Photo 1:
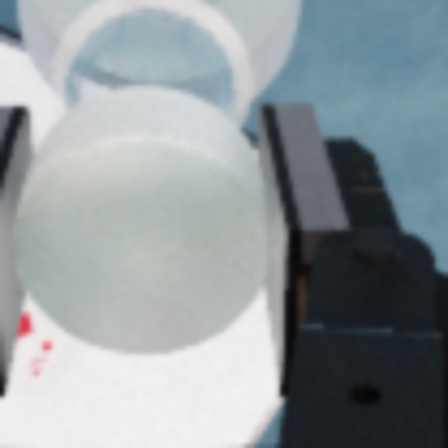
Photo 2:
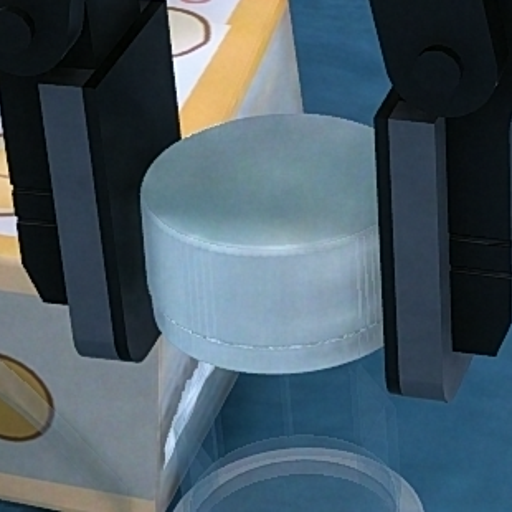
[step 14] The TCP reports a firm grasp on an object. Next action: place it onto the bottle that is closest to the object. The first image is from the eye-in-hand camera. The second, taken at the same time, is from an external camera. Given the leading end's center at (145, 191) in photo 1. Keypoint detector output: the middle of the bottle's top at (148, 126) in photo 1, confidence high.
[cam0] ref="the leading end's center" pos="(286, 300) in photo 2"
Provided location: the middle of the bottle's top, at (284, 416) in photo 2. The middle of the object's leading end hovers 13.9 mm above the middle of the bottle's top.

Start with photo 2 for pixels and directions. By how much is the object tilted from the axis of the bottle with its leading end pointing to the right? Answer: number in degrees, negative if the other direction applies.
-1
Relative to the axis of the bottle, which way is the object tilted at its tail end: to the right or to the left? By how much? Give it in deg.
1° right
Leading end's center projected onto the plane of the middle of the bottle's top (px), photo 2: (295, 397)
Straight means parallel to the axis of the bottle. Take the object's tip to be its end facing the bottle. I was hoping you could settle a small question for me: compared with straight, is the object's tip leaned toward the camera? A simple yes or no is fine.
Yes
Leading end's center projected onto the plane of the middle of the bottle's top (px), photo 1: (148, 150)
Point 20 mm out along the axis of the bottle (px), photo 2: (272, 275)
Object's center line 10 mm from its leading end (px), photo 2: (281, 226)
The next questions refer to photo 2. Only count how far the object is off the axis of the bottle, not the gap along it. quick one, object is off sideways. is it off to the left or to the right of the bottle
to the right
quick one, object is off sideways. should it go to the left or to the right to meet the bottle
to the left
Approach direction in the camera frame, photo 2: [0.03, 0.84, 0.54]
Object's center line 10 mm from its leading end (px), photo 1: (143, 227)
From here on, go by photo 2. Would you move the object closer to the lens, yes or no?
Yes
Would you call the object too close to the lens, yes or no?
No
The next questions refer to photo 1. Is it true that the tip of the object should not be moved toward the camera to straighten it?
Yes
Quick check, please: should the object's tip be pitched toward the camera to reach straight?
No
